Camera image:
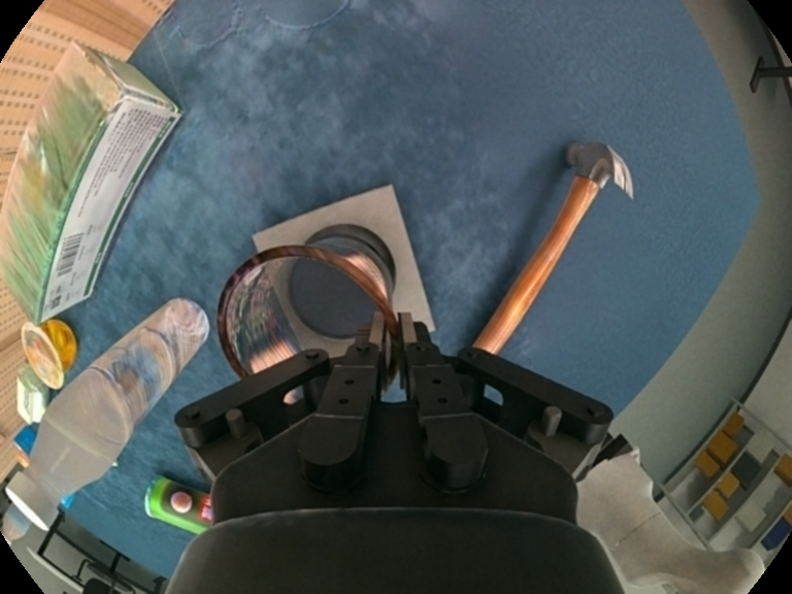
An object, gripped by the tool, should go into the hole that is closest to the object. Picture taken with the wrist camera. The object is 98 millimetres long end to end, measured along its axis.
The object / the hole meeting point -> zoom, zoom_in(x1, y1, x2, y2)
zoom_in(230, 180, 430, 380)
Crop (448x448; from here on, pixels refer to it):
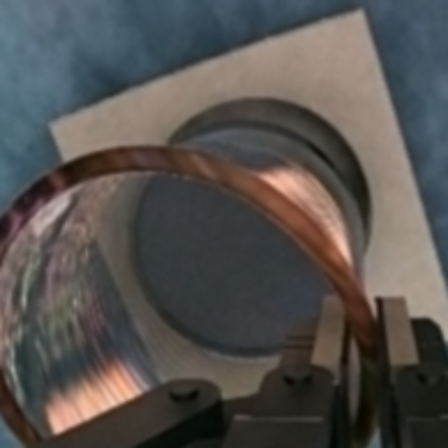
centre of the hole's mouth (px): [257, 216]
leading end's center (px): [244, 242]
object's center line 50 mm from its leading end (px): [208, 293]

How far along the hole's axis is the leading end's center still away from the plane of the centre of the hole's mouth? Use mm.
Hard to tell at this size: roughly 8 to 35 mm. A closer look would settle it.
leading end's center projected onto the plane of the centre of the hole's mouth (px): [246, 229]

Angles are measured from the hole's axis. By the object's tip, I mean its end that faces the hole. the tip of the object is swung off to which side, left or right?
right

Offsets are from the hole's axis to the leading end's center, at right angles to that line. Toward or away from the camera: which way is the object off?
Away from the camera

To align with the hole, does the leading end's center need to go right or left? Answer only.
right

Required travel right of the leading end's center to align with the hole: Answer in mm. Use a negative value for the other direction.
2.9
